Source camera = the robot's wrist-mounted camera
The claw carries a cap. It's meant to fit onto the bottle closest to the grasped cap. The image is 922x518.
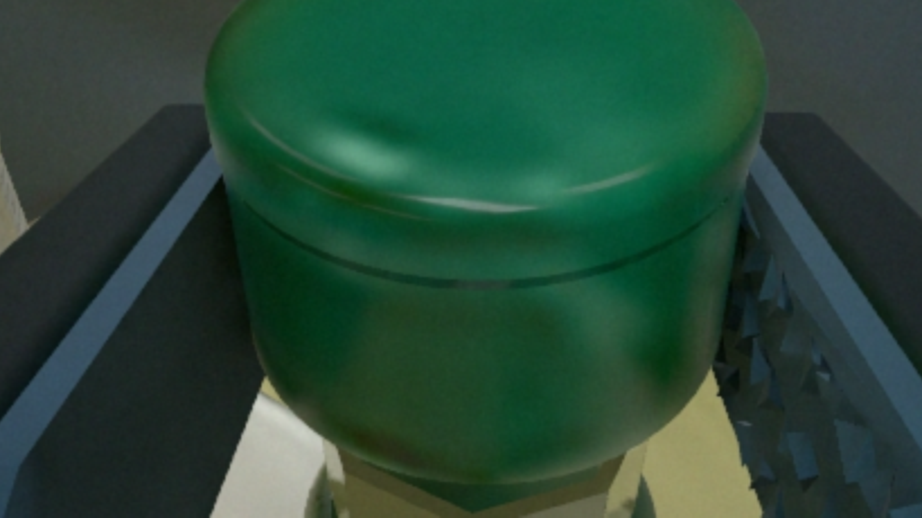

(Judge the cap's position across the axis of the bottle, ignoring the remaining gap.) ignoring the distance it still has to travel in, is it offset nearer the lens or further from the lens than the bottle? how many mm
nearer the lens, 2.6 mm
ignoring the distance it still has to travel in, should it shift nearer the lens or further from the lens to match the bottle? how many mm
further from the lens, 2.6 mm
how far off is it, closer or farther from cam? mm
closer, 2.6 mm
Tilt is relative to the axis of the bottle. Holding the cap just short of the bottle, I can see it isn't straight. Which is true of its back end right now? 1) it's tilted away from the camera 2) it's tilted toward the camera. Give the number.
1
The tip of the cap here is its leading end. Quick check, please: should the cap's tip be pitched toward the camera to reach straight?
No
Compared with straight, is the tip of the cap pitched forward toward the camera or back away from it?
The tip is pitched forward toward the camera.
